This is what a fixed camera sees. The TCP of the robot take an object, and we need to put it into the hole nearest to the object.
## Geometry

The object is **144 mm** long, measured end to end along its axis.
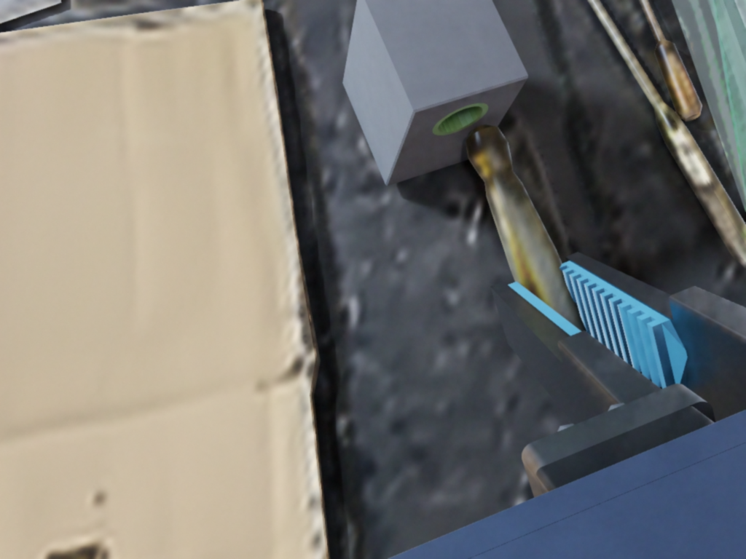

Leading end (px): (479, 128)
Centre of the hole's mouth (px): (460, 119)
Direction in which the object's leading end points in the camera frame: [-0.33, -0.93, 0.17]
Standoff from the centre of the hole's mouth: 1.2 mm
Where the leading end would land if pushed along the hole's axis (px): (477, 124)
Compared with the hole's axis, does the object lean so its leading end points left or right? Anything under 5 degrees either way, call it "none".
none
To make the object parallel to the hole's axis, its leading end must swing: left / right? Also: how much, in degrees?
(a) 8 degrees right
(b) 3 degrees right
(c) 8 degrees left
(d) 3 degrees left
d
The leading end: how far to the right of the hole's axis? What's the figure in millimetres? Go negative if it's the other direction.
3.5
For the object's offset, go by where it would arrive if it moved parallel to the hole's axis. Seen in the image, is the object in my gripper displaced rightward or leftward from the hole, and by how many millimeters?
Rightward, 3.5 mm
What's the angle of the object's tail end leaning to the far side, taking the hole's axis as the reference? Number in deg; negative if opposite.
1
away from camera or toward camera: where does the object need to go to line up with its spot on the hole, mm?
toward camera, 9.4 mm
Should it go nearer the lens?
Yes
